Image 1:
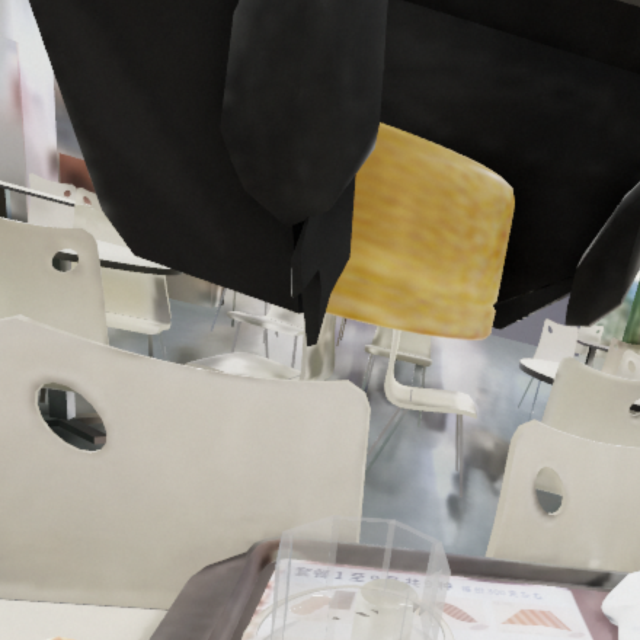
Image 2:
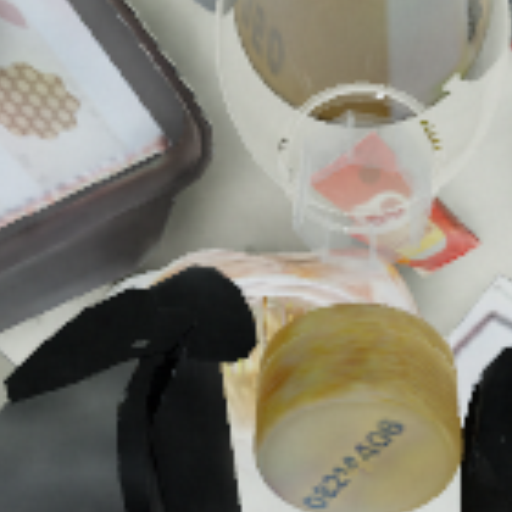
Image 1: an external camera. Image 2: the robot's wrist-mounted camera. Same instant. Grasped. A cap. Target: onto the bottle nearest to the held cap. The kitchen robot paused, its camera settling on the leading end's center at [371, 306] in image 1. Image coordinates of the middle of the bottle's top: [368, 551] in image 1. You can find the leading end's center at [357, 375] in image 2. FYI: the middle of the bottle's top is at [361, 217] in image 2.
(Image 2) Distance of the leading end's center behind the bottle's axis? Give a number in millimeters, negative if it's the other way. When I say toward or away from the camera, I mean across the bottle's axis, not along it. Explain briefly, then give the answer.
Image 2: leading end at [357, 375], bottle at [361, 217]
Image 1: leading end at [371, 306], bottle at [368, 551]
Let g be the gap along the axis, d the offset away from image 2's camera, and s the offset to the right in image 2
s ≈ -0.2 mm
In image 2 it looks 22.7 mm out along the axis: 0.59 g + 0.81 d = 22.7
In image 1 it looks 29.5 mm out along the axis: 0.87 g + 0.23 d - 0.43 s = 29.5
Solving: g = 32.7 mm, d = 4.2 mm
Answer: 4.2
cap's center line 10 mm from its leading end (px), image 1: [383, 216]
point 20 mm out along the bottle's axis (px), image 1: [388, 415]
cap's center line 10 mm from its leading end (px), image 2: [357, 426]
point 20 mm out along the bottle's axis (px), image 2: [360, 296]
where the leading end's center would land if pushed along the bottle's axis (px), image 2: [360, 238]
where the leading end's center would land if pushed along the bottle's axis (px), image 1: [341, 541]
